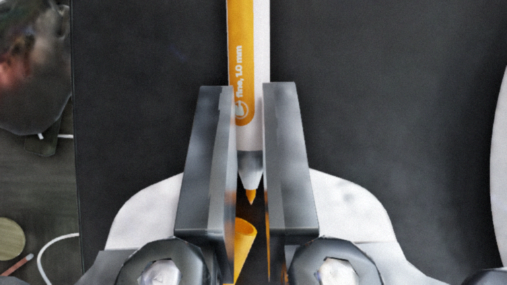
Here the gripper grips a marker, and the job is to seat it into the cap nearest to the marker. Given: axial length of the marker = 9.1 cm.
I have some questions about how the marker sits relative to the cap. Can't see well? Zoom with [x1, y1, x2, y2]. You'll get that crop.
[150, 60, 360, 270]
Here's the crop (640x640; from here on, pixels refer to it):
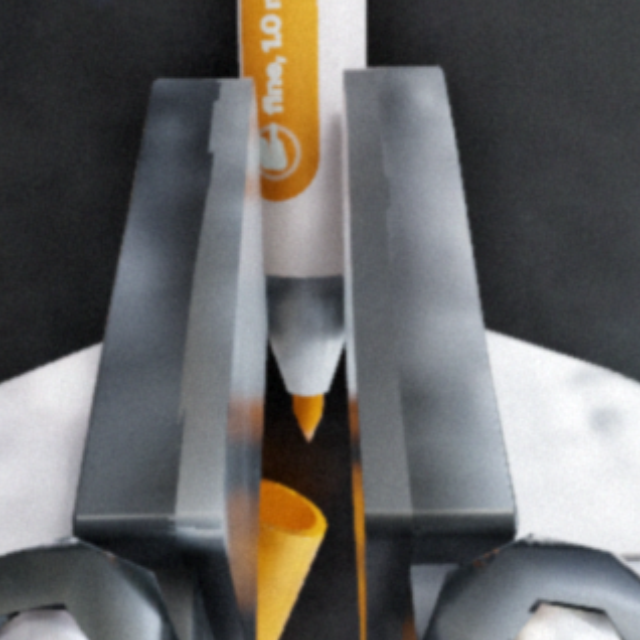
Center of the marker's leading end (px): (308, 443)
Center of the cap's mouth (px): (275, 504)
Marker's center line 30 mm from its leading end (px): (302, 100)
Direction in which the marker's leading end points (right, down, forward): [0.02, 0.99, 0.17]
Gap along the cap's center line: 8 mm
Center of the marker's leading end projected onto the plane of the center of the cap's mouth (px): (276, 520)
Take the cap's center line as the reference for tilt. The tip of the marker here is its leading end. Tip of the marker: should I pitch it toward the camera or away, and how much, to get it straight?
Toward, 4°
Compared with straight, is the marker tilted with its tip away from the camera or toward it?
It's tilted with its tip away from the camera.
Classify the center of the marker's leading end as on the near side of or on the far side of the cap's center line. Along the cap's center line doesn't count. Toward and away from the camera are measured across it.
Near side
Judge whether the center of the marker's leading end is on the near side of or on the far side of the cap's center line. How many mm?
Near side, 3 mm
